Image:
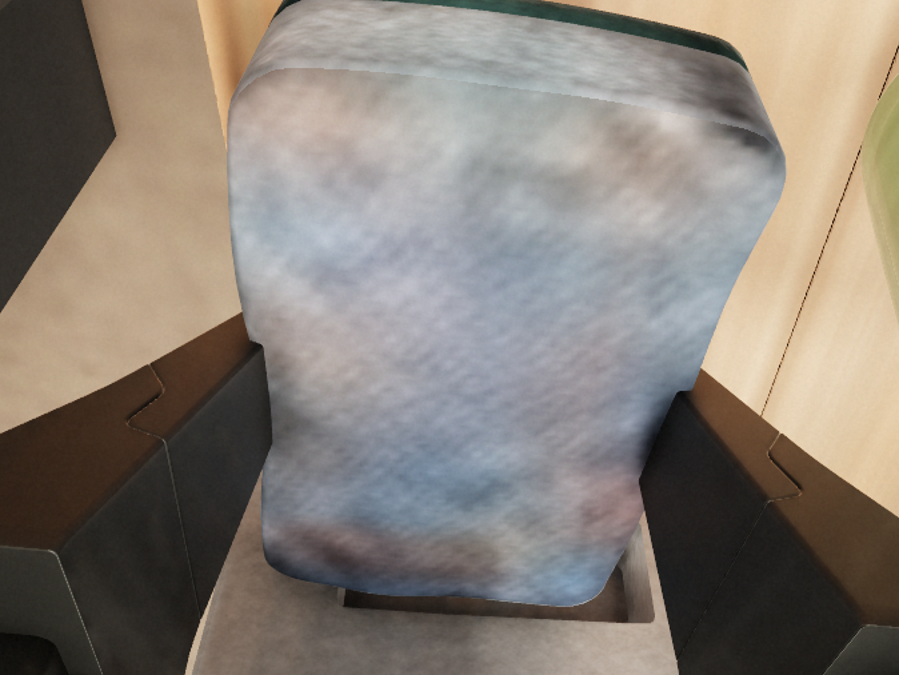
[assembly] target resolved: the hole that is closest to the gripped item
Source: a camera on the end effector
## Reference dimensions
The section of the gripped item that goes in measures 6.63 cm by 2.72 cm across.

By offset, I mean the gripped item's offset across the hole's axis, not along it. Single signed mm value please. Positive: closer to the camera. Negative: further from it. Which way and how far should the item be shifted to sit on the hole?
-4.5

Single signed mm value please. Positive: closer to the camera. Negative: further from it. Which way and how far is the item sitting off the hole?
4.5

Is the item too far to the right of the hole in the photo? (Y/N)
N
